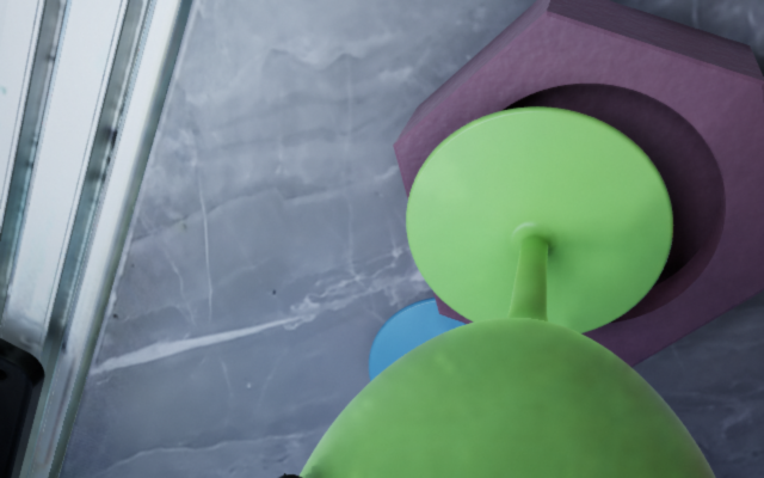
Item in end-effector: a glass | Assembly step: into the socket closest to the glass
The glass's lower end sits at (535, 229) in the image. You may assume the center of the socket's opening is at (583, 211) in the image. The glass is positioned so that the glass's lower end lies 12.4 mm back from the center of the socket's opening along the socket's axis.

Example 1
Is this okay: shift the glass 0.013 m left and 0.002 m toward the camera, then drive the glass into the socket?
Not yet. That move goes the wrong way. Swing the glass's tail end 3° left and 2° toward the camera, pivoting on its leading end. Shift the glass 0.013 m right and 0.002 m toward the camera. Then slide it straight in.
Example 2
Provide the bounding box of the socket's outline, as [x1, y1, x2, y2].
[453, 83, 725, 323]
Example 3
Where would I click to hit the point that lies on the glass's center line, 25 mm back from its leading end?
(531, 275)
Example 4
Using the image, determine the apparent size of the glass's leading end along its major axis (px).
266 px
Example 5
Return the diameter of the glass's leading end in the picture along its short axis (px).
228 px
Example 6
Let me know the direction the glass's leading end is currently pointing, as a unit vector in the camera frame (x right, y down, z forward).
[0.20, -0.50, 0.84]
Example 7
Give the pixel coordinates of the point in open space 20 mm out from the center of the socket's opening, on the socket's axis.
(580, 243)
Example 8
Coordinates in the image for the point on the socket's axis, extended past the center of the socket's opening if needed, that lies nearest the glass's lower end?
(581, 230)
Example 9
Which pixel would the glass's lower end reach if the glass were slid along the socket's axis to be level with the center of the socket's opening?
(539, 210)
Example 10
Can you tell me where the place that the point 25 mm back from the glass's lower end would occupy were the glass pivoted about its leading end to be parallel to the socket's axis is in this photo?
(526, 271)
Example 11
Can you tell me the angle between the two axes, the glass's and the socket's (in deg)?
4°
